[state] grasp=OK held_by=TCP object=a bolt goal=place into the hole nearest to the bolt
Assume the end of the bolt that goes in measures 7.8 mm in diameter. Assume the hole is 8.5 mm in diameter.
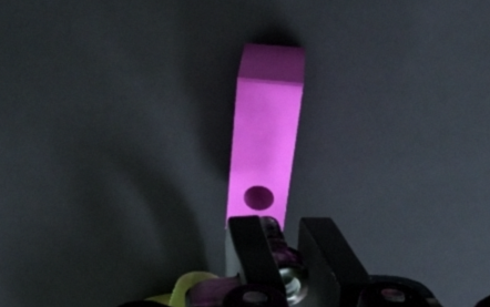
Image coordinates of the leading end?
(264,228)
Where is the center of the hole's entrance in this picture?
(258,198)
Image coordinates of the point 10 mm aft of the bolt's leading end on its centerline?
(272,251)
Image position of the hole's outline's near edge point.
(260,185)
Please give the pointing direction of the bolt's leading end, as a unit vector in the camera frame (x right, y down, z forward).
[-0.06, -0.52, 0.85]
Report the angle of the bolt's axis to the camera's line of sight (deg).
36
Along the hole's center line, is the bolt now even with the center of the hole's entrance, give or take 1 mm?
No
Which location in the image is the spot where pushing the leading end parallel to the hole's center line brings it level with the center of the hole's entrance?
(268,188)
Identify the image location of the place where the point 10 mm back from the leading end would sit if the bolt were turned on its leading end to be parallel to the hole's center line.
(261,253)
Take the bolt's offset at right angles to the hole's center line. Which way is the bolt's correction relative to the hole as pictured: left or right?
Left
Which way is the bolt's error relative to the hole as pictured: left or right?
Right
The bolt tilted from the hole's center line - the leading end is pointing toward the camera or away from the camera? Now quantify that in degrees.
5 degrees away
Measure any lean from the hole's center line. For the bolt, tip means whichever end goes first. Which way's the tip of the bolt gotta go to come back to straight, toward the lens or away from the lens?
Toward
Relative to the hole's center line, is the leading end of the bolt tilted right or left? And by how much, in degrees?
14 degrees left
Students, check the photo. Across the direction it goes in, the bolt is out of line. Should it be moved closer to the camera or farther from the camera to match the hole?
Farther
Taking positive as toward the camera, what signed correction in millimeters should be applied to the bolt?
-3.8 mm
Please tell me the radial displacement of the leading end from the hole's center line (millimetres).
4.5
